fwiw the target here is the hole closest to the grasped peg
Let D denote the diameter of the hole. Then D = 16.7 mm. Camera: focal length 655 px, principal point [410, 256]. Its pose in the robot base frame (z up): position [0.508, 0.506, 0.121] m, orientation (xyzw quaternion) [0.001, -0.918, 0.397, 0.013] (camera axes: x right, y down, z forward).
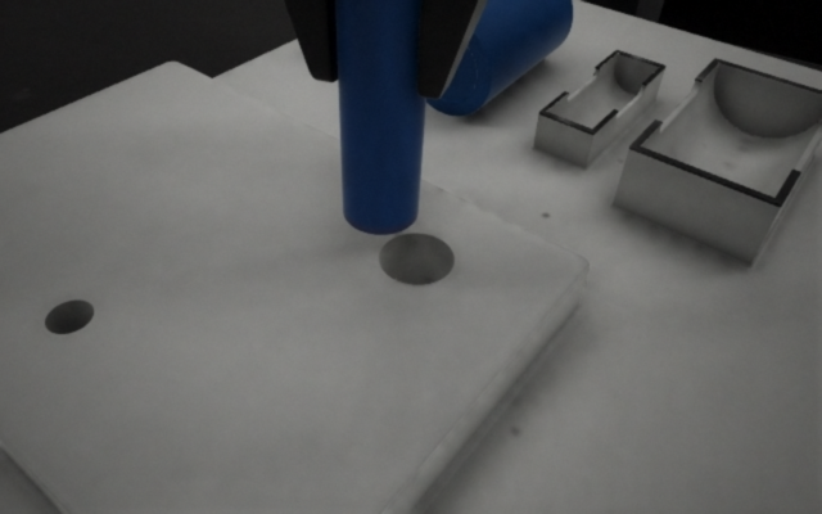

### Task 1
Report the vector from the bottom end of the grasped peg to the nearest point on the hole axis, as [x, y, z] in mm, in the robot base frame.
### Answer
[-8.0, 0.5, 0.0]

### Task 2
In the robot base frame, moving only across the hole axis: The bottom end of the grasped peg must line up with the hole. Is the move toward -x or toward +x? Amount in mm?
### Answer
-x, 8.0 mm

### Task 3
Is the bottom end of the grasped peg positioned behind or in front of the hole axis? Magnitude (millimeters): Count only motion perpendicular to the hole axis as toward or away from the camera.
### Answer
behind, 0.5 mm

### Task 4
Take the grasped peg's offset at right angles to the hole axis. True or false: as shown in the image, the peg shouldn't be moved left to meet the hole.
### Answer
True

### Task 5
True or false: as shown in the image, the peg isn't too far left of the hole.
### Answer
False

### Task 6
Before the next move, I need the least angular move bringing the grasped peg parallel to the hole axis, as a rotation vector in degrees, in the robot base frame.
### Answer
[1, 1, 0]

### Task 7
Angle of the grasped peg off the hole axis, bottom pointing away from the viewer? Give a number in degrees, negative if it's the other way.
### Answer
1

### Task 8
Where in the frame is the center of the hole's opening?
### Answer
[416, 257]

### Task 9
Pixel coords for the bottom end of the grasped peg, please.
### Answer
[380, 211]

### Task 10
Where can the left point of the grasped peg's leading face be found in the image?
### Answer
[342, 210]

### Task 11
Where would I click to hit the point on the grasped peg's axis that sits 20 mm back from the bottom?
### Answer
[381, 131]

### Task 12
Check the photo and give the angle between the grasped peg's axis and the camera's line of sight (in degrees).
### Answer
50 deg

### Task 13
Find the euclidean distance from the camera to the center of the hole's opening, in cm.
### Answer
14.7 cm

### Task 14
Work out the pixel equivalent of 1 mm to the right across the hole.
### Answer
4.4

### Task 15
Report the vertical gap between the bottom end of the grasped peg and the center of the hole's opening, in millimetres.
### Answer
12.8 mm

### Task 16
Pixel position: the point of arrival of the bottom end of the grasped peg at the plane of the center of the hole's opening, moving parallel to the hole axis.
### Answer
[381, 255]
